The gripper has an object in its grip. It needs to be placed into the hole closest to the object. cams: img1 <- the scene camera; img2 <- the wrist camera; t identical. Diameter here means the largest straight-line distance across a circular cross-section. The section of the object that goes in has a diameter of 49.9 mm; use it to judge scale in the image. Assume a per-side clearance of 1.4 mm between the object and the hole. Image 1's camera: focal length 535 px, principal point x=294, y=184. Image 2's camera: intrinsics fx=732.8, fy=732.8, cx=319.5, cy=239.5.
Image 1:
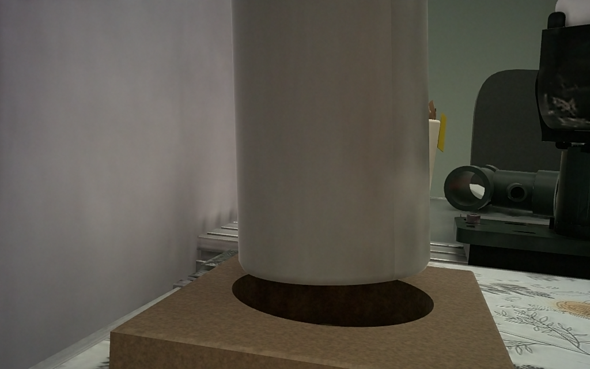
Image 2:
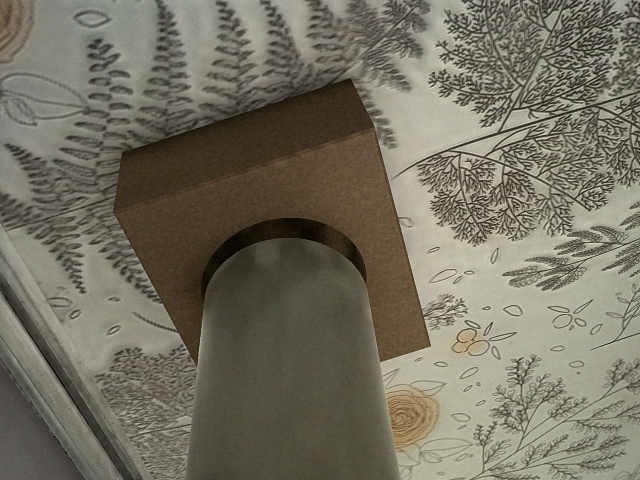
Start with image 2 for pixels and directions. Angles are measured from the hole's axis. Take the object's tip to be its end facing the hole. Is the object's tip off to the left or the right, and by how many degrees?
The right, 5°

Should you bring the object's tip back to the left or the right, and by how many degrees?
The left, 5°
